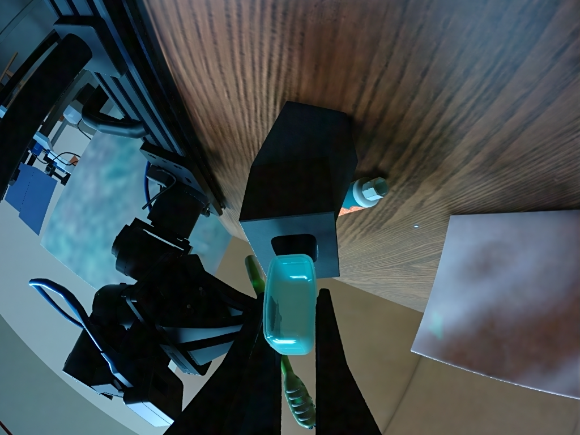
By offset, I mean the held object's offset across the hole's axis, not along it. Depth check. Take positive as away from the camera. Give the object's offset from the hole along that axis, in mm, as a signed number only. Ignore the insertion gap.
-4
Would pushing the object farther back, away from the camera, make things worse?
No
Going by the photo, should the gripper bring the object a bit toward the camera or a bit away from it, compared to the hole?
A bit away from the camera, 4 mm.
